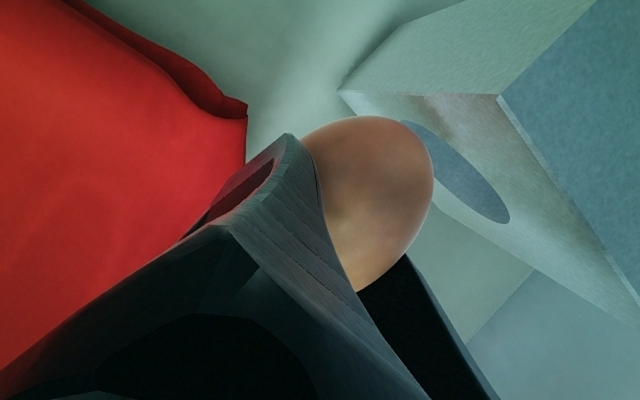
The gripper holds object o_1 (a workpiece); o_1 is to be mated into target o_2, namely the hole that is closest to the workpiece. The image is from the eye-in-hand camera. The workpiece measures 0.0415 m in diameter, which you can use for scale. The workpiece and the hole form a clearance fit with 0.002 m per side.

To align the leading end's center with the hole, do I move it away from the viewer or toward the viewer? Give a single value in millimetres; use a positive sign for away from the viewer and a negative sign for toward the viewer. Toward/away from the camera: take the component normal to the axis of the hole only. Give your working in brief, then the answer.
Leading end at [415, 135], hole at [450, 172]
Gap along the axis ≈ 4.4 mm
Pushed straight in, it lands at [428, 123]
Its miss has a component of 20.3 px toward the viewer
Scale that way ≈ 0.89 px/mm
Offset = 20.3 / 0.89 = 22.8 mm
Final answer: 22.8

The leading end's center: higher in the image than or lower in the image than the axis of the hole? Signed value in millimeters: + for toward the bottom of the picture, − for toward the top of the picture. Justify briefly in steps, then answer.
Leading end at [415, 135], hole at [450, 172]
Gap along the axis ≈ 4.4 mm
Pushed straight in, it lands at [428, 123]
Its miss has a component of 50.3 px toward the top of the picture
Scale that way ≈ 3.52 px/mm
Offset = 50.3 / 3.52 = 14.3 mm
Final answer: -14.3

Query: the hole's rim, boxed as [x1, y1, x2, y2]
[398, 120, 509, 223]

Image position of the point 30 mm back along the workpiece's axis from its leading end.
[331, 213]

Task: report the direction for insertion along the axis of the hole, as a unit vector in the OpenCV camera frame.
[0.71, -0.70, -0.06]

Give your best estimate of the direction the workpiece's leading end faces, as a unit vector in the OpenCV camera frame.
[0.73, -0.68, -0.07]

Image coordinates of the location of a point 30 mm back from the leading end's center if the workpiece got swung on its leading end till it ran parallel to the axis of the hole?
[333, 216]
